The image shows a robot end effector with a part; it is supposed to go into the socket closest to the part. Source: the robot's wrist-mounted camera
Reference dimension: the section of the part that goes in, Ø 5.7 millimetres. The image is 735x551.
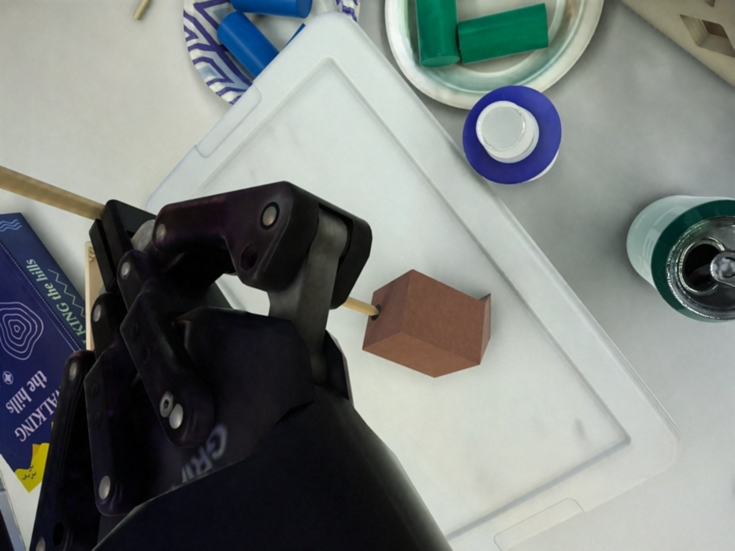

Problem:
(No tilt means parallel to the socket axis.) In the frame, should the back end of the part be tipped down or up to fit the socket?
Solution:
up
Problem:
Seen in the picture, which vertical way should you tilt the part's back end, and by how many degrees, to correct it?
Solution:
Up, 2°
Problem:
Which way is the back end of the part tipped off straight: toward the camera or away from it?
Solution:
The back end is tipped toward the camera.
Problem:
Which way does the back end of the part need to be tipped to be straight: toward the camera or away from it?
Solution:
The back end needs to be tipped away from the camera.
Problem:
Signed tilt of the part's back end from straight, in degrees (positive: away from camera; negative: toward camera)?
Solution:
-21°
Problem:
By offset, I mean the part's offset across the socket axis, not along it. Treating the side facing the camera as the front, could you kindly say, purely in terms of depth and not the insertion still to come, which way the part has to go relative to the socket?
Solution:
Toward the back
